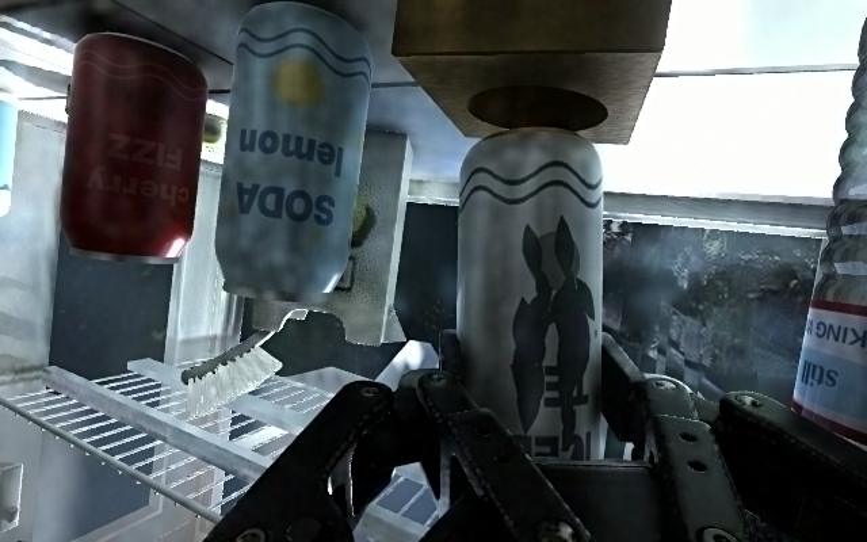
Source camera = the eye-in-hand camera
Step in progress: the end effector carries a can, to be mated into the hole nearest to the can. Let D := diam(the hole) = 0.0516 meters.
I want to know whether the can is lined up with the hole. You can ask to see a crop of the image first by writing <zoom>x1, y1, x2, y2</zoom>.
<zoom>320, 0, 840, 520</zoom>
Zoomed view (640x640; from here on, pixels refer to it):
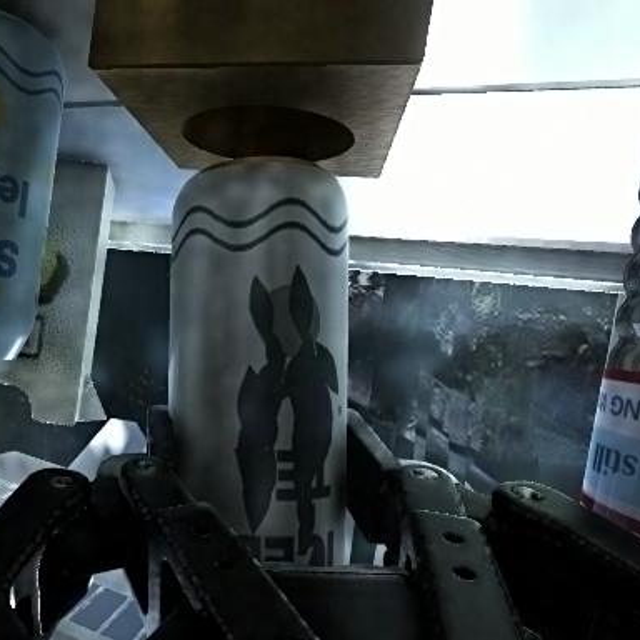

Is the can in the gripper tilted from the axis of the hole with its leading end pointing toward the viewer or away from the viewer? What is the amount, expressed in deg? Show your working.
If it were straight, the can would be seen about 76° from end-on
It's seen about 72° from end-on
Its rear end leans 76 - 72 = 4° toward the viewer, so its leading end points away from the viewer
So: 4° away

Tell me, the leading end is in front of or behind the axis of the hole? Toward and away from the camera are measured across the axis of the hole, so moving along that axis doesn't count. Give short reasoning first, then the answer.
Leading end at [257, 178], hole at [264, 138]
Gap along the axis ≈ 13.2 mm
Pushed straight in, it lands at [264, 134]
Its miss has a component of 4.8 px toward the viewer
Scale that way ≈ 1.13 px/mm
Offset = 4.8 / 1.13 = 4.2 mm
So: In front

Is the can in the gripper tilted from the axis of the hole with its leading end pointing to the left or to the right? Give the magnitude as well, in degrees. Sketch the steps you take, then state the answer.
Leading end at [257, 178]
50 mm back along its center line: [255, 345]
If it were straight, that would be at [233, 343]
The difference has a component of 21.3 px to the right
At about 3.39 px/mm, that's 21.3 / 3.39 = 6.3 mm
Its rear end leans asin(6.3 / 50) = 7° that way, so its leading end points to the left
So: 7° left
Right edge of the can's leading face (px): [329, 176]
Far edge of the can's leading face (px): [255, 197]
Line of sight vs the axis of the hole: 72°
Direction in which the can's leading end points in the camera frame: [0.02, -1.00, 0.03]
